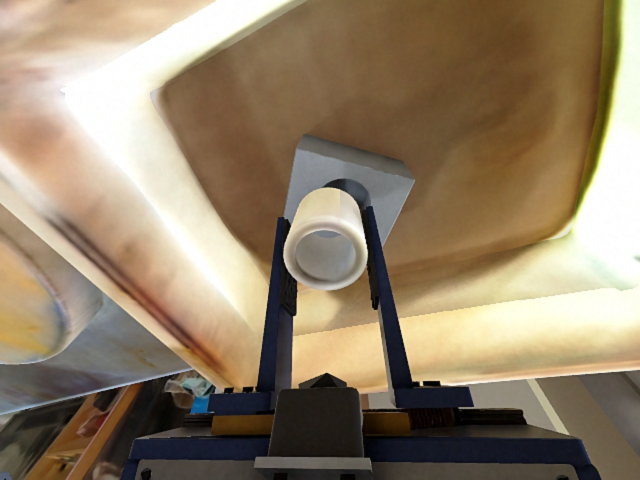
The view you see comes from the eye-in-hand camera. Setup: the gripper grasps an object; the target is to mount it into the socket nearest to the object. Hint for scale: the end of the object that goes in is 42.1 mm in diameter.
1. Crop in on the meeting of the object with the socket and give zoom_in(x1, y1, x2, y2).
zoom_in(260, 150, 420, 310)
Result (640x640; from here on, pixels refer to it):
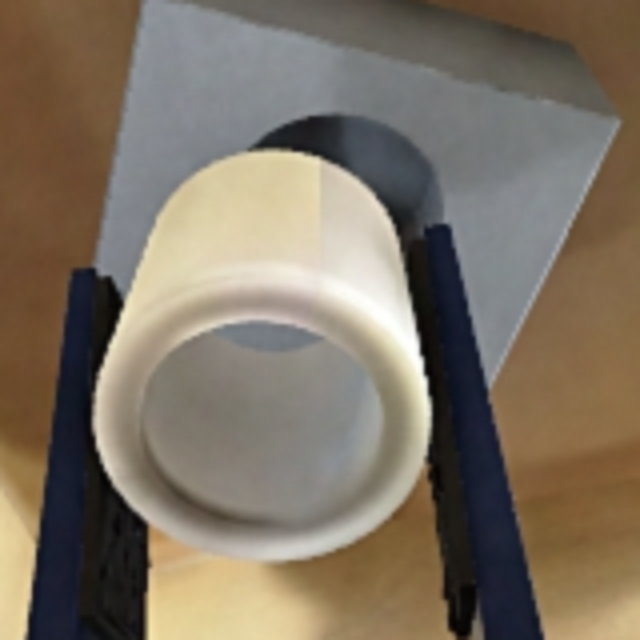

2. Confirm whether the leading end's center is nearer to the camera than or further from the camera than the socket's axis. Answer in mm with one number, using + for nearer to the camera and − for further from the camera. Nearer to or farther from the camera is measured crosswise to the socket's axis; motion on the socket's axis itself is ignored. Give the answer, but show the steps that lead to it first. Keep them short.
Leading end at (273, 271), socket at (331, 220)
Gap along the axis ≈ 31.7 mm
Pushed straight in, it lands at (279, 189)
Its miss has a component of 30.1 px nearer to the camera
Scale that way ≈ 4.71 px/mm
Offset = 30.1 / 4.71 = 6.4 mm
=> 6.4

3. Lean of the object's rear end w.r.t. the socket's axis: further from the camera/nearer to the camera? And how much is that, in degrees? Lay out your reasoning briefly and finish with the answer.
If it were straight, the object would be seen about 30° from end-on
It's seen about 25° from end-on
Its rear end leans 30 - 25 = 5° nearer to the camera, so its leading end points further from the camera
=> 5 deg nearer
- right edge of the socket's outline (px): (443, 222)
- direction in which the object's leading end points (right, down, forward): [0.06, -0.50, 0.87]
